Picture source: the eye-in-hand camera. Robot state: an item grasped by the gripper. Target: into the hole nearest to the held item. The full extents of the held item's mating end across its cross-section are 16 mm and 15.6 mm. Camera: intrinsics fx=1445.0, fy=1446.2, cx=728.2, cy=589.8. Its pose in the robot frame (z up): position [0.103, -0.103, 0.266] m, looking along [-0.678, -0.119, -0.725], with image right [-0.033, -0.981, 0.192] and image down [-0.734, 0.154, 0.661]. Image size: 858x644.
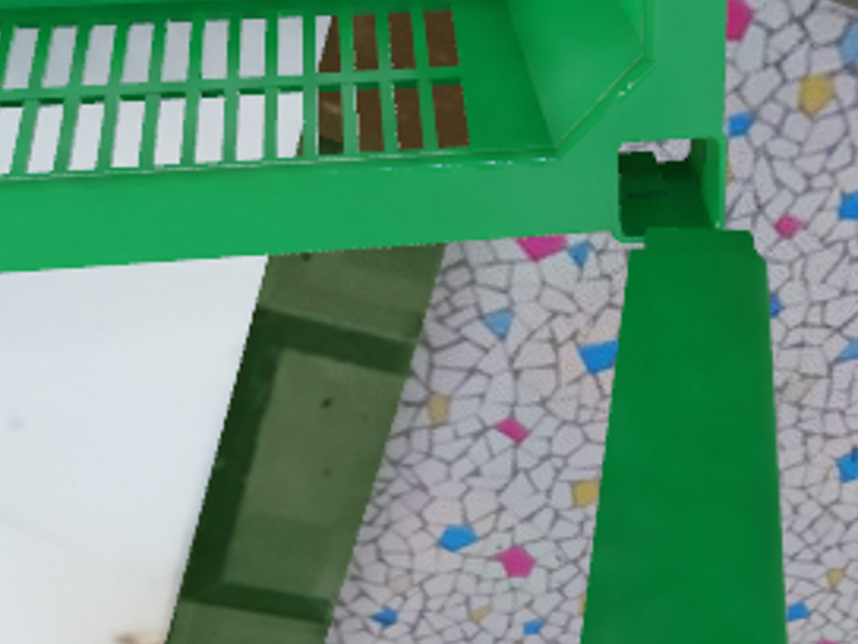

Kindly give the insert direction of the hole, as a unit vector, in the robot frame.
[0.00, 0.00, -1.00]
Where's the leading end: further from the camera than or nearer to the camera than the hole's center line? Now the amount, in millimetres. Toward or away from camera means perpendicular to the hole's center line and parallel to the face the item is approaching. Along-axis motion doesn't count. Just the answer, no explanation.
further, 0.8 mm
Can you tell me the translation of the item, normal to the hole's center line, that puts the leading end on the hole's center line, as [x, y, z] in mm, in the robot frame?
[0.8, 0.2, 0.0]
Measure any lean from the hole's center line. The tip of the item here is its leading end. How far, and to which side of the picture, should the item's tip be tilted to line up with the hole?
9.1° to the left
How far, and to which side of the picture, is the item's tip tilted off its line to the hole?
9.1° to the right
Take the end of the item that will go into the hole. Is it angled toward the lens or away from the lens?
Away from the lens
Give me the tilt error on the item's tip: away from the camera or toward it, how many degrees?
Away from the camera, 8.0°
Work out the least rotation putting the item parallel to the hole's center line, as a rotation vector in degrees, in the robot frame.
[11, -5, 0]
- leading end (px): (700, 278)
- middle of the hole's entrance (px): (668, 187)
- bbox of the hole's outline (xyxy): [617, 136, 719, 236]
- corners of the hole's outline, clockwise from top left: (617, 142), (719, 136), (717, 230), (619, 236)
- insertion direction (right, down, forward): [-0.19, -0.66, 0.73]
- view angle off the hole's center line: 28.0°
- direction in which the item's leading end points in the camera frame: [0.00, -0.61, 0.80]
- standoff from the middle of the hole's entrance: 27.4 mm
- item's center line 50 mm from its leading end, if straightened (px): (773, 485)
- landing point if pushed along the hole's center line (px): (670, 192)
